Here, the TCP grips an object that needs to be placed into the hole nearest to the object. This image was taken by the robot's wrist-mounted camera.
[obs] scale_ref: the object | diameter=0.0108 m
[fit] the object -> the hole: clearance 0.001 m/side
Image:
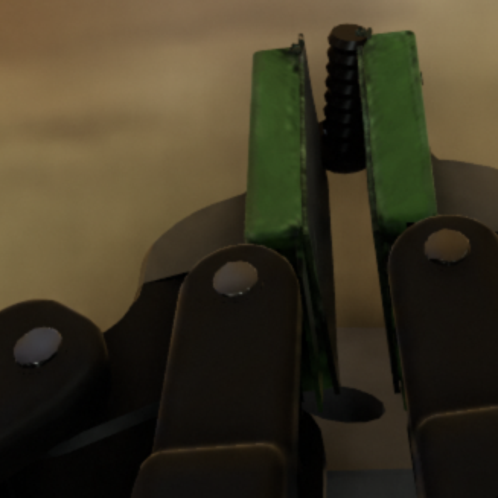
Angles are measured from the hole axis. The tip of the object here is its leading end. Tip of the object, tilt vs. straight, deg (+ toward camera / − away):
-22°
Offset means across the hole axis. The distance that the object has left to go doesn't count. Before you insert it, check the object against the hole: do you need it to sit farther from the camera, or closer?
Farther
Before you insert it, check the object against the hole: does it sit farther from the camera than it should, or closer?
Closer
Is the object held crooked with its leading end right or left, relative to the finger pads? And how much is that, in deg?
10° left
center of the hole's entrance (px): (340, 403)
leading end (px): (341, 162)
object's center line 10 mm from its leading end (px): (346, 96)
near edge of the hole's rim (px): (338, 421)
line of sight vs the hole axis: 70°
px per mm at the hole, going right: 7.2
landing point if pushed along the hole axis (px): (314, 423)
